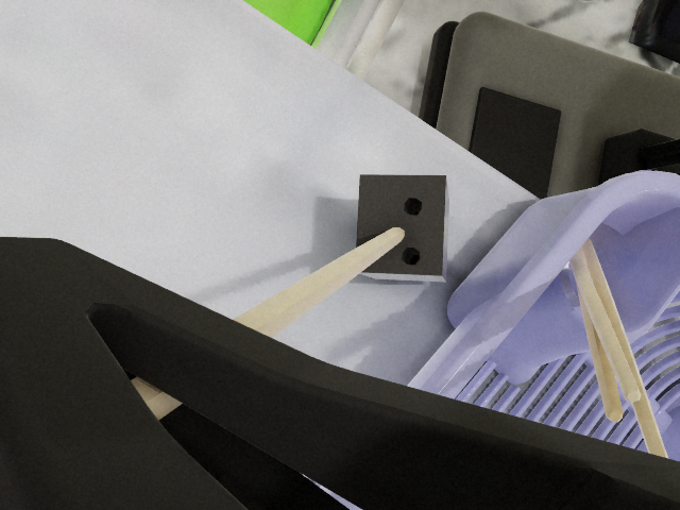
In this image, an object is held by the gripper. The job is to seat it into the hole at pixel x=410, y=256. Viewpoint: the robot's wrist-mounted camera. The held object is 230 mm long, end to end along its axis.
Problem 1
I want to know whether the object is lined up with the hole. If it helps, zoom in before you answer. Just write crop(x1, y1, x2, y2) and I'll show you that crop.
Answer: crop(330, 170, 440, 280)
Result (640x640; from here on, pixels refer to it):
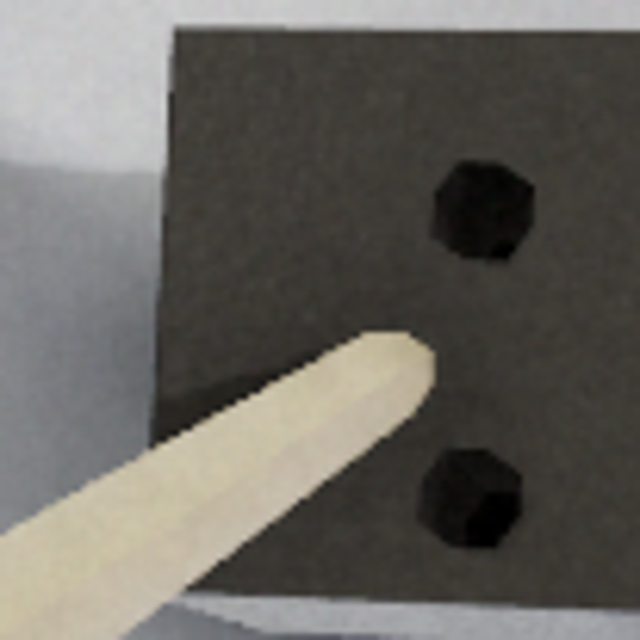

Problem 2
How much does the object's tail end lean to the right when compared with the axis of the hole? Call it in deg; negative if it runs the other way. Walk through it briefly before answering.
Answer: Leading end at [392, 371]
50 mm back along its center line: [270, 450]
If it were straight, that would be at [295, 263]
The difference has a component of 29.0 px to the left
At about 18.1 px/mm, that's 29.0 / 18.1 = 1.6 mm
Its tail end leans asin(1.6 / 50) = 2° that way, so its leading end points to the right
Final answer: -2

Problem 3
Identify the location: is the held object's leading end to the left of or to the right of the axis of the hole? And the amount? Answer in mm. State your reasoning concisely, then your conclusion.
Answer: Leading end at [392, 371], hole at [469, 498]
Gap along the axis ≈ 7.3 mm
Pushed straight in, it lands at [403, 383]
Its miss has a component of 65.0 px to the left
Scale that way ≈ 14.2 px/mm
Offset = 65.0 / 14.2 = 4.6 mm
Final answer: Left, 4.6 mm

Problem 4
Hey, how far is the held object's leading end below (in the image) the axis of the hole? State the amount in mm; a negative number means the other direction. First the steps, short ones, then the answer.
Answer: Leading end at [392, 371], hole at [469, 498]
Gap along the axis ≈ 7.3 mm
Pushed straight in, it lands at [403, 383]
Its miss has a component of 116.3 px toward the top of the picture
Scale that way ≈ 13.97 px/mm
Offset = 116.3 / 13.97 = 8.3 mm
Final answer: -8.3

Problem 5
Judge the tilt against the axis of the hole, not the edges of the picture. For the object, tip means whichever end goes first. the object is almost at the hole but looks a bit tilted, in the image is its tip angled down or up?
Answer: its tip is angled up.
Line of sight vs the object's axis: 9°
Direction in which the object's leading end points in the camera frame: [0.23, -0.12, 0.97]
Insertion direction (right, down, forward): [0.20, 0.09, 0.98]
